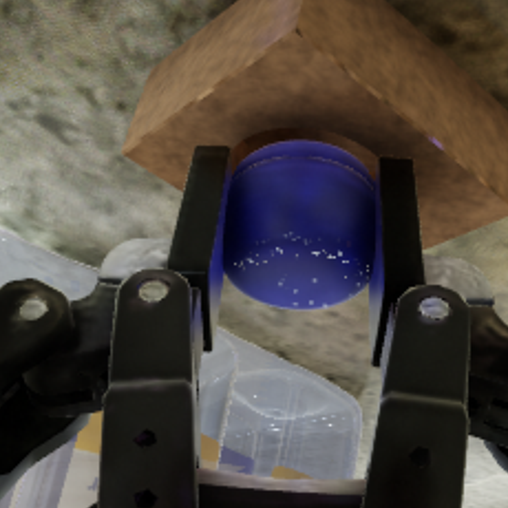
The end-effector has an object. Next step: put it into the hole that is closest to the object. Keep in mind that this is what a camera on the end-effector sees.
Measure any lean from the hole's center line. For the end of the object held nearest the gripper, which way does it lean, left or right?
right
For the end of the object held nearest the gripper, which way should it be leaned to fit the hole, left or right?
left
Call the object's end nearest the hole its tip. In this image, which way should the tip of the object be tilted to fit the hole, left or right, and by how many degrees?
Right, 5 degrees
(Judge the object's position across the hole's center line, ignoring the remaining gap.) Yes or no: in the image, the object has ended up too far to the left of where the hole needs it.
Yes
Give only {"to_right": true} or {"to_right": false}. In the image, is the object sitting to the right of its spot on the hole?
{"to_right": false}
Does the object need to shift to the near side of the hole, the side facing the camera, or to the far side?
far
